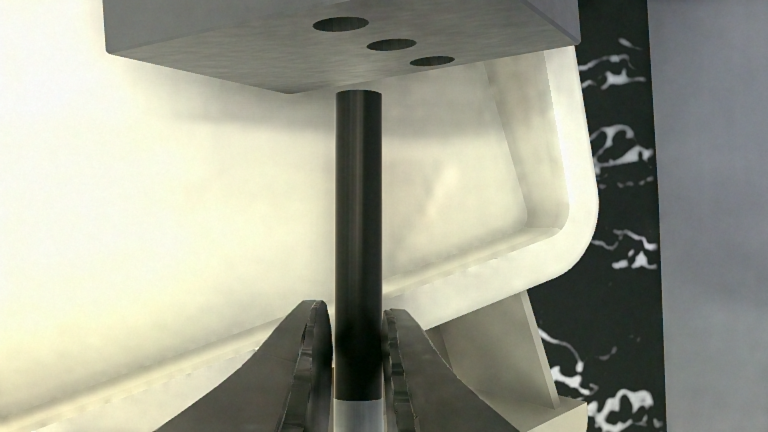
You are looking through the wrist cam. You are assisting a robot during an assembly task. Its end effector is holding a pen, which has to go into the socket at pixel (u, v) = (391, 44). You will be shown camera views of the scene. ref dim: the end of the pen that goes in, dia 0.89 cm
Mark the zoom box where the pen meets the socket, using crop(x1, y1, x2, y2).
crop(180, 0, 500, 320)
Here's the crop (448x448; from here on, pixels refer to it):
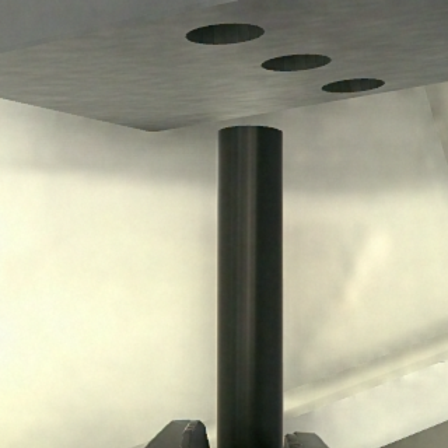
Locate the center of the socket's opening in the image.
(296, 62)
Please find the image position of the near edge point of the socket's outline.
(296, 54)
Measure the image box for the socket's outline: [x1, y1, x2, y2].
[261, 54, 331, 71]
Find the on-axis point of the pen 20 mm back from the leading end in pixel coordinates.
(249, 279)
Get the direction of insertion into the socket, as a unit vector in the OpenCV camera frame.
[-0.08, -1.00, 0.03]
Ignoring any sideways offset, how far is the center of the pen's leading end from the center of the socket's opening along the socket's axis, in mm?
9 mm
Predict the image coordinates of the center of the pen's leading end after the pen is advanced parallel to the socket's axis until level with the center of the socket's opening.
(244, 63)
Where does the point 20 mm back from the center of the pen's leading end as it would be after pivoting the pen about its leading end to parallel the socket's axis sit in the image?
(260, 279)
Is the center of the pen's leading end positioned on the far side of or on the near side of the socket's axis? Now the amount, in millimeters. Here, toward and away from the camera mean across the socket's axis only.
2 mm to the near side
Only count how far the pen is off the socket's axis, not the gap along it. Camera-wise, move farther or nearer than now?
Farther
